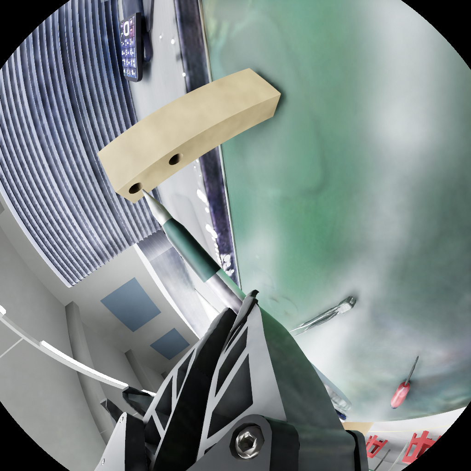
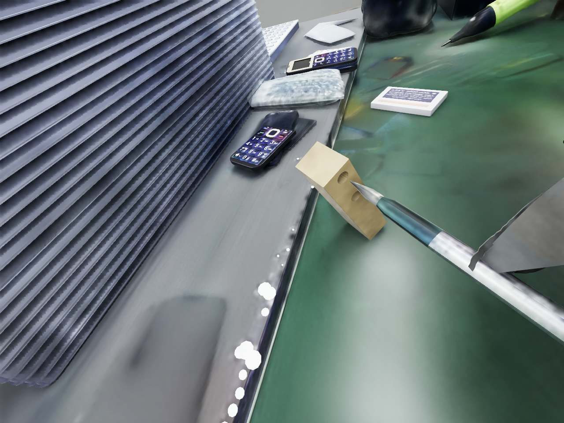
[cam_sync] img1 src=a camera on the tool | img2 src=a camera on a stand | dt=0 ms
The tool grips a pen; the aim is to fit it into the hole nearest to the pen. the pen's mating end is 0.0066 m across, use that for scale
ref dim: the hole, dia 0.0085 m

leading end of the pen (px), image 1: (142, 189)
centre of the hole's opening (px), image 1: (136, 188)
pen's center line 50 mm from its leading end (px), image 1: (206, 268)
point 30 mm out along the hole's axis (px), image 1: (165, 235)
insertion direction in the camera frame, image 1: [-0.59, -0.80, 0.05]
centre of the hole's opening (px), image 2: (343, 177)
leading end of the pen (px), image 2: (350, 181)
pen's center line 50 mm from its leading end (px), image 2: (427, 233)
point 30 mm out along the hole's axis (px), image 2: (382, 203)
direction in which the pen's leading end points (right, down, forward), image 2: [-0.56, -0.58, 0.60]
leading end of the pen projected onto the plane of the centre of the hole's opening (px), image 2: (346, 178)
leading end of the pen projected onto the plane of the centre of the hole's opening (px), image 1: (139, 184)
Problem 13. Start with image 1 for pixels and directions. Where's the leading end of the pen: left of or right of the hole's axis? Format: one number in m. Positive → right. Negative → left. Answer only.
+0.0025
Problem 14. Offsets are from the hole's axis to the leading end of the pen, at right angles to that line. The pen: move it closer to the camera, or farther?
Farther
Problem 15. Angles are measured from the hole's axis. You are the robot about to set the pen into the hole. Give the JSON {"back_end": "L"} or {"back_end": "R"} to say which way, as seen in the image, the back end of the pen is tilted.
{"back_end": "R"}
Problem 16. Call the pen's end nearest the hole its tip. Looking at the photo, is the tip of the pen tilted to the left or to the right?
To the left.
